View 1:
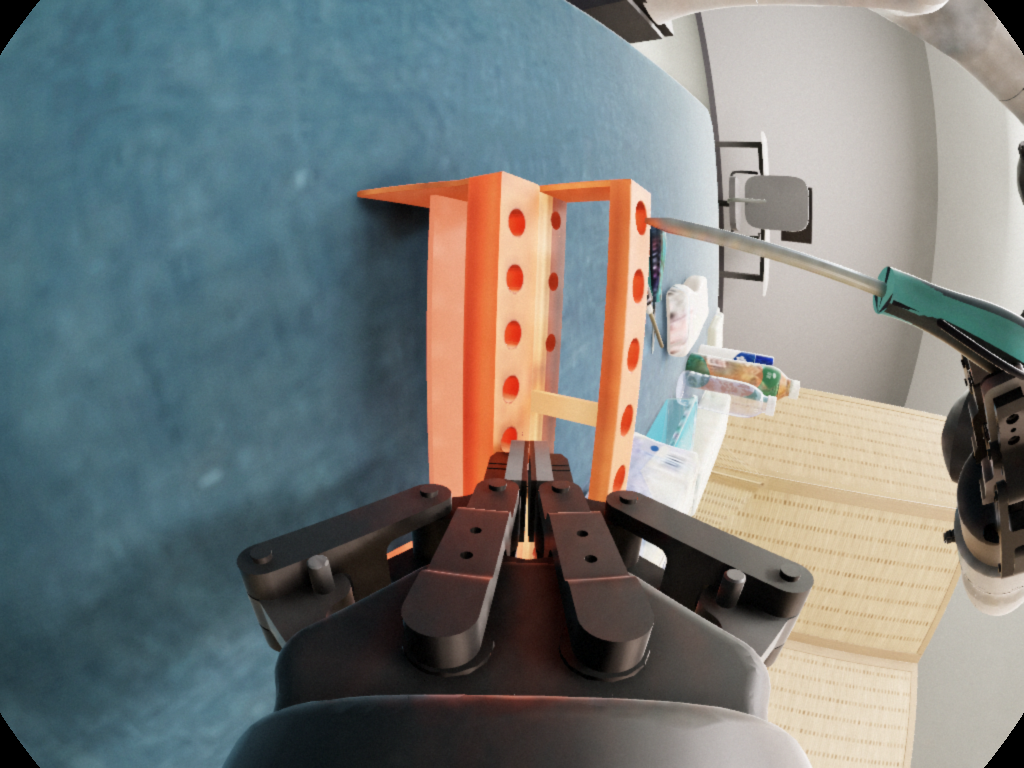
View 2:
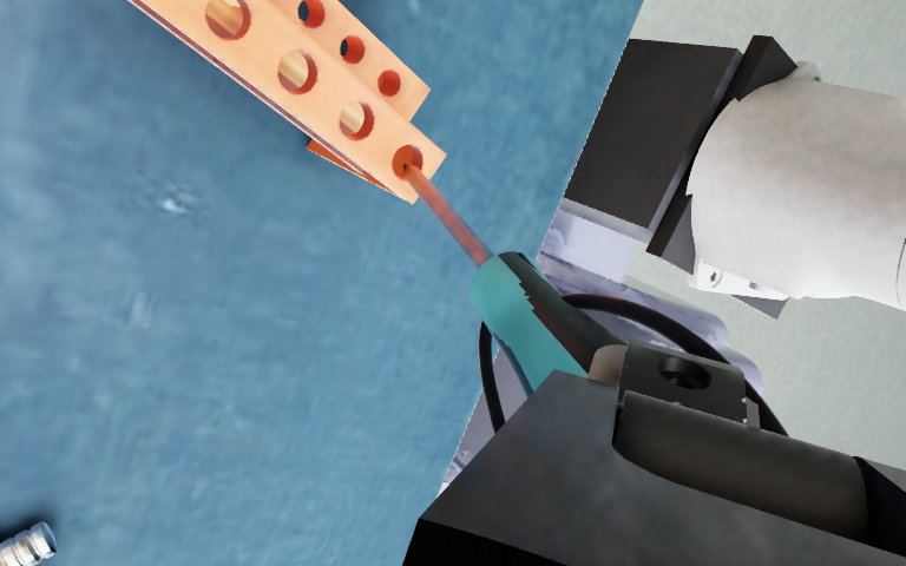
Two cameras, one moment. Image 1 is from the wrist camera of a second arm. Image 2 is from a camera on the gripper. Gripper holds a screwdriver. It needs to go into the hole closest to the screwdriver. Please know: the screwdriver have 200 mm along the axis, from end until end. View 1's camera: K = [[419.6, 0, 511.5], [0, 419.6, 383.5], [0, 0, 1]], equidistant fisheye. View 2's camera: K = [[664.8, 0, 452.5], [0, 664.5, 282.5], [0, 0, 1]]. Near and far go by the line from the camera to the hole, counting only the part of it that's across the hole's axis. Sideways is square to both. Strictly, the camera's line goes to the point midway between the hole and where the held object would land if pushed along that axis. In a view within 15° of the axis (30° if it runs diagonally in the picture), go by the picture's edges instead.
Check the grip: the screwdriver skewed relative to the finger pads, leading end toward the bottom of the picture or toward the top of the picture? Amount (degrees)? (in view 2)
down, 2°
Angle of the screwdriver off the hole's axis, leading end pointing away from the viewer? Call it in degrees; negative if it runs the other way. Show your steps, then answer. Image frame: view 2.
Leading end at (405, 166)
50 mm back along its center line: (449, 218)
If it were straight, that would be at (488, 202)
The difference has a component of 26.1 px toward the viewer
At about 2.66 px/mm, that's 26.1 / 2.66 = 9.8 mm
Its rear end leans asin(9.8 / 50) = 11° that way, so its leading end points away from the viewer
=> 11
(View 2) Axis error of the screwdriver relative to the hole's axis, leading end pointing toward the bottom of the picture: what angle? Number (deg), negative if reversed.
-10
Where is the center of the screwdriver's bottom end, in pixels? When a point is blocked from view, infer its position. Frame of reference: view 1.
(645, 220)
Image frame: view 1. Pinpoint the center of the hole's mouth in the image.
(641, 218)
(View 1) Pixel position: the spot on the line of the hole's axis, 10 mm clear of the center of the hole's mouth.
(668, 218)
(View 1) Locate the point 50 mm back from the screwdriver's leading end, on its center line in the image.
(778, 253)
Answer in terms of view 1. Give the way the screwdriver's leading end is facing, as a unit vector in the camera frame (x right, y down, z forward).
[-0.90, -0.27, 0.35]
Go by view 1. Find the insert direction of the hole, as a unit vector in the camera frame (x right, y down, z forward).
[-0.80, -0.16, 0.57]
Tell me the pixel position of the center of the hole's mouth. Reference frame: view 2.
(408, 162)
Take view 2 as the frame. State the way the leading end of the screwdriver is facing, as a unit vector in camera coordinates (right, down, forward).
[-0.31, -0.45, 0.84]
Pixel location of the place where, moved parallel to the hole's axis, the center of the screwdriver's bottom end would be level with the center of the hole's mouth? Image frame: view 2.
(404, 165)
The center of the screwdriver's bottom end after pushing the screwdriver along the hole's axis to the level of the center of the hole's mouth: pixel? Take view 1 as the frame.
(643, 220)
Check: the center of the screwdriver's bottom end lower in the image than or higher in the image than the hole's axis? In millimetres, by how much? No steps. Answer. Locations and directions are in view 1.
lower, 0.8 mm
